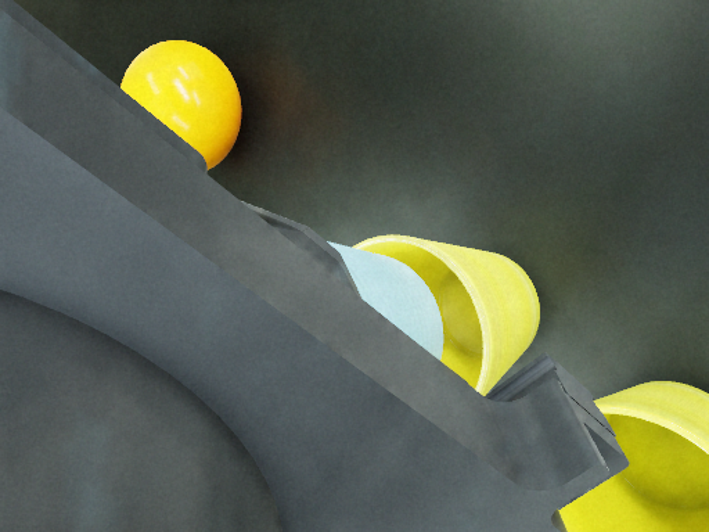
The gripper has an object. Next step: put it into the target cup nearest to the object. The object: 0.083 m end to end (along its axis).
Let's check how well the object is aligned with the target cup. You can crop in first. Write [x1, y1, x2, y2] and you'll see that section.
[230, 70, 590, 430]
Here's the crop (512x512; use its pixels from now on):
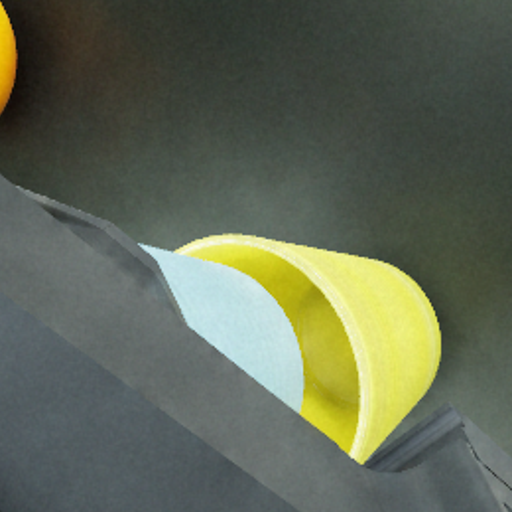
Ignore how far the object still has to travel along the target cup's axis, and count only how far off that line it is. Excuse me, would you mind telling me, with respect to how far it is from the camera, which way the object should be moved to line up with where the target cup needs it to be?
Farther from the camera
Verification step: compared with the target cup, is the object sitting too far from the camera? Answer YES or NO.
NO
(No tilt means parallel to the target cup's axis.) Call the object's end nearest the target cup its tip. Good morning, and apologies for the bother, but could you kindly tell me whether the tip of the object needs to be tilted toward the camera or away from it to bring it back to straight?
Toward
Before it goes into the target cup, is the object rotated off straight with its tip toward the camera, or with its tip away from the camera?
It's rotated with its tip away from the camera.
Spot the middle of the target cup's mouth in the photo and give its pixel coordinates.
(232, 381)
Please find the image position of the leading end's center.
(205, 371)
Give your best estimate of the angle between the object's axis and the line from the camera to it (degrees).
31
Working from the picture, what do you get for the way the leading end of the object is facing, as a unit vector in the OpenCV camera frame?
[0.53, -0.05, 0.85]
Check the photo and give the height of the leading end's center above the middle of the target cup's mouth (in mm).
15.1
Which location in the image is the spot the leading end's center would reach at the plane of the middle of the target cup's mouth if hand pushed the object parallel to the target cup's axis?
(237, 361)
